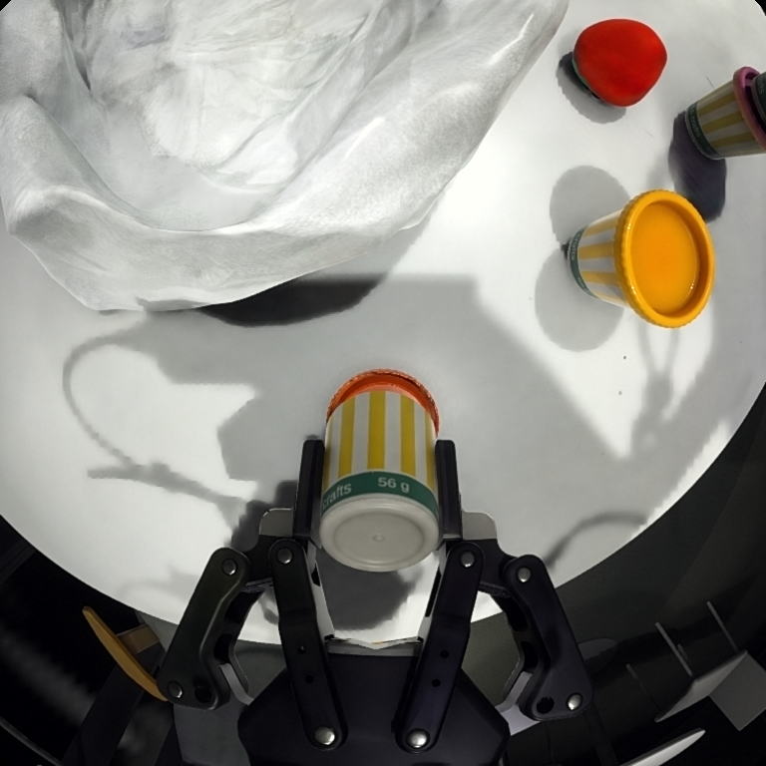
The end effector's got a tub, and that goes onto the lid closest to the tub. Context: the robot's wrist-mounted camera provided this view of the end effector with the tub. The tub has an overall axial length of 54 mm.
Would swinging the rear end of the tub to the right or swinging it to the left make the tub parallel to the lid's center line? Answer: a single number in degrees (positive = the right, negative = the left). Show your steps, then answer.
Leading end at (380, 437)
50 mm back along its center line: (378, 532)
If it were straight, that would be at (378, 505)
The difference has a component of 1.0 px to the right
At about 3.25 px/mm, that's 1.0 / 3.25 = 0.3 mm
Its rear end leans asin(0.3 / 50) = 0° that way
=> 0
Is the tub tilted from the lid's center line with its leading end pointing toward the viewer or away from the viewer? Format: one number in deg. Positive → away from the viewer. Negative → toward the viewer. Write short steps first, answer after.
If it were straight, the tub would be seen about 24° from end-on
It's seen about 38° from end-on
Its rear end leans 38 - 24 = 14° away from the viewer, so its leading end points toward the viewer
=> -14
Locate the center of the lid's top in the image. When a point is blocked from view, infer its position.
(382, 427)
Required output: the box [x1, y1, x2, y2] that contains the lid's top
[335, 382, 429, 468]
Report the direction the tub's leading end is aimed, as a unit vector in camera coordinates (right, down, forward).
[0.01, -0.48, 0.87]
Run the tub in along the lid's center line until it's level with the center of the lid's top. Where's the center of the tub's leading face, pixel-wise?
(380, 427)
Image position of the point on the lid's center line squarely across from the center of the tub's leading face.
(382, 437)
